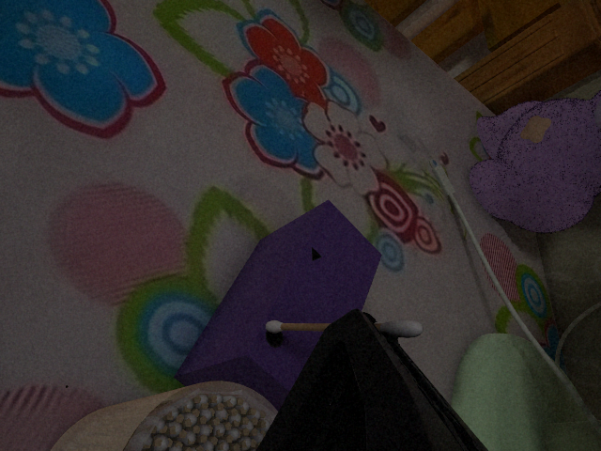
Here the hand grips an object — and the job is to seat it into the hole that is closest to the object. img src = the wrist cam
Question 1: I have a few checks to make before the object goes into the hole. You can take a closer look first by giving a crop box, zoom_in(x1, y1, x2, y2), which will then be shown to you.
zoom_in(210, 260, 350, 400)
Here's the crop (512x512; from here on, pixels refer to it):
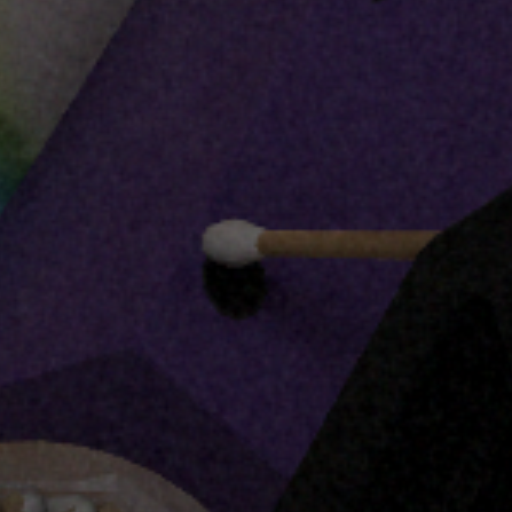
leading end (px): [210, 242]
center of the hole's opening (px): [234, 280]
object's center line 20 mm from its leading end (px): [333, 244]
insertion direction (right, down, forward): [-0.63, 0.36, 0.69]
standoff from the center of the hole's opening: 5 mm
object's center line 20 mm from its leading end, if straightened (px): [350, 191]
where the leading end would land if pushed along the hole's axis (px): [179, 253]

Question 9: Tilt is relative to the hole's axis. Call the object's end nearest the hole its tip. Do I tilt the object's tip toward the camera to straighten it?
Yes.

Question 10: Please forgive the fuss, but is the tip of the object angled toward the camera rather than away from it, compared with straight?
No

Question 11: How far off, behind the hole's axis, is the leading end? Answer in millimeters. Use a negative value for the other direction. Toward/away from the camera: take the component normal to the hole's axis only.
-5

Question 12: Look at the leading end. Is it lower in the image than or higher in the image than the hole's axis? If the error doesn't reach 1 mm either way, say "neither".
higher

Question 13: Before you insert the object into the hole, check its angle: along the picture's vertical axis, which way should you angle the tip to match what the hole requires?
Down
